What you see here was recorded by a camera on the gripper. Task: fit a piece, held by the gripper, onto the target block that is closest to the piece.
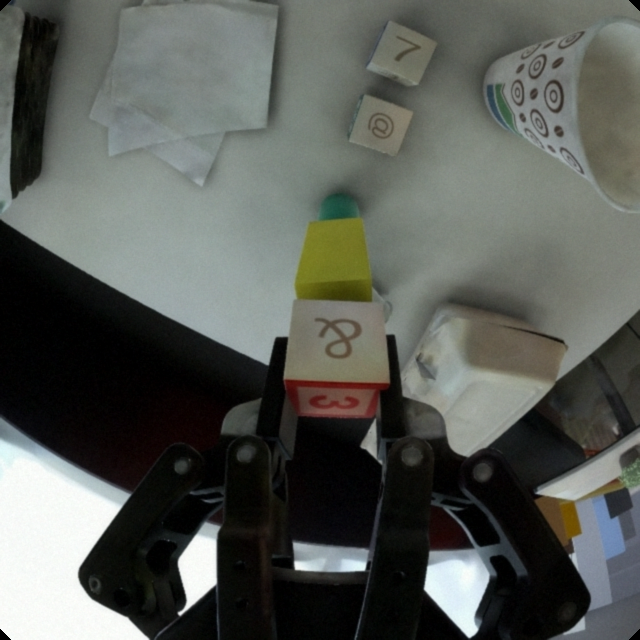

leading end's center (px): [335, 326]
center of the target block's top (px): [335, 312]
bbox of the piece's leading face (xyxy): [293, 298, 383, 349]
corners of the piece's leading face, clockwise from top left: [293, 298], [383, 301], [370, 349], [297, 346]
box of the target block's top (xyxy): [292, 278, 373, 340]
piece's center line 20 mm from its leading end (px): [335, 374]
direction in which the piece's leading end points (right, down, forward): [0.04, -0.80, 0.60]
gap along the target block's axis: 8.0 mm
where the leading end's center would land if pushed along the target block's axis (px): [336, 312]
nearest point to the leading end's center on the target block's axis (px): [335, 325]
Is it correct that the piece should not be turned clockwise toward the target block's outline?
Yes
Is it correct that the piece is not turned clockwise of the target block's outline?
No
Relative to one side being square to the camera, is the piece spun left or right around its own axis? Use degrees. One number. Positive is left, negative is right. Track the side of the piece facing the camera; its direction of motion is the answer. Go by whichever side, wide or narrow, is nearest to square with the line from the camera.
-3
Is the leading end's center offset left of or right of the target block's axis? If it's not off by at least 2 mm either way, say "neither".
neither
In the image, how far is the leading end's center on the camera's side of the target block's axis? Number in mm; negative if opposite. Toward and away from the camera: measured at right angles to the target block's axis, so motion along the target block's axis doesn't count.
-0.3
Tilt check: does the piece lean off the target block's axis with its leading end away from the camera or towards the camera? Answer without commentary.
towards
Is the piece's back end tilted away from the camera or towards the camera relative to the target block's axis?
away
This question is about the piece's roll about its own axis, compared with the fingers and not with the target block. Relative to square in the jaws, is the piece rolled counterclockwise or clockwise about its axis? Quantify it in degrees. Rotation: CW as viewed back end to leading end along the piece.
7° clockwise
